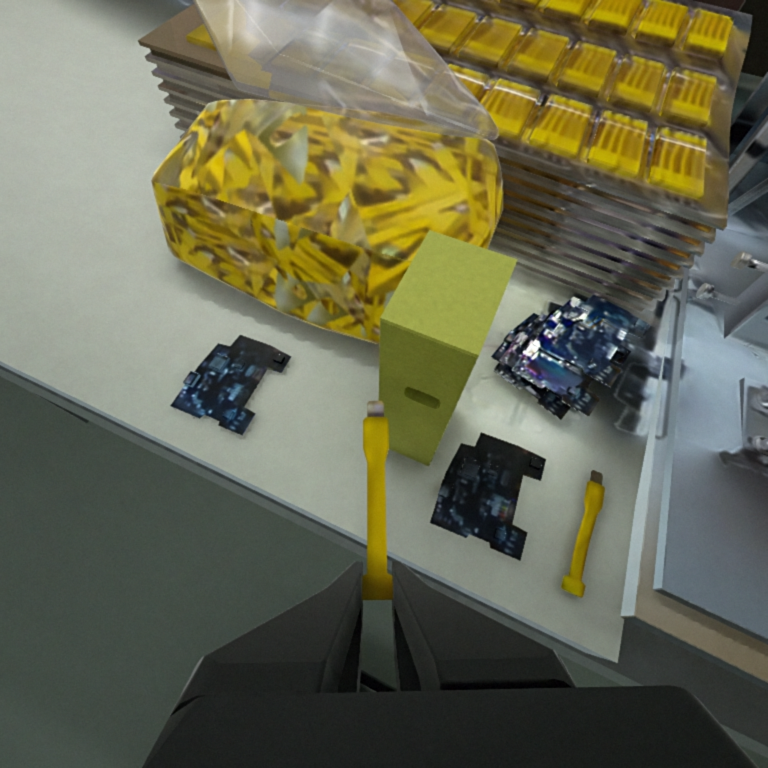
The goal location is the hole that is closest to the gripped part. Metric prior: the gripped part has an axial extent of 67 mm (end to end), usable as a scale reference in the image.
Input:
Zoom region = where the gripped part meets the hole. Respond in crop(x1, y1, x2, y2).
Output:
crop(290, 310, 470, 490)
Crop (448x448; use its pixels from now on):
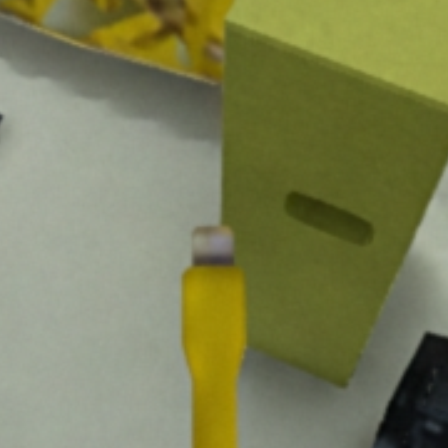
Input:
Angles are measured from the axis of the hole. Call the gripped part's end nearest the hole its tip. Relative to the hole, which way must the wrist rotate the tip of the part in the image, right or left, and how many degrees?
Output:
Right, 25 degrees
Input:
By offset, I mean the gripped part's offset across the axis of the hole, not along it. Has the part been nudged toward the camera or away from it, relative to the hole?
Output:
Toward it
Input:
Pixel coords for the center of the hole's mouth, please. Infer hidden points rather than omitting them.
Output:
(328, 219)
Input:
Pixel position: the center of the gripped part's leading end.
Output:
(212, 228)
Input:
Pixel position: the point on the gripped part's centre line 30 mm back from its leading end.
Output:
(214, 422)
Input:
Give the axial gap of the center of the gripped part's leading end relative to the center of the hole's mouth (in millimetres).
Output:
11.0 mm
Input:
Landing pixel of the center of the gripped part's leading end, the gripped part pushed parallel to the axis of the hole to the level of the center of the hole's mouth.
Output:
(241, 170)
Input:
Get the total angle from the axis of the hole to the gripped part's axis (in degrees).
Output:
25°
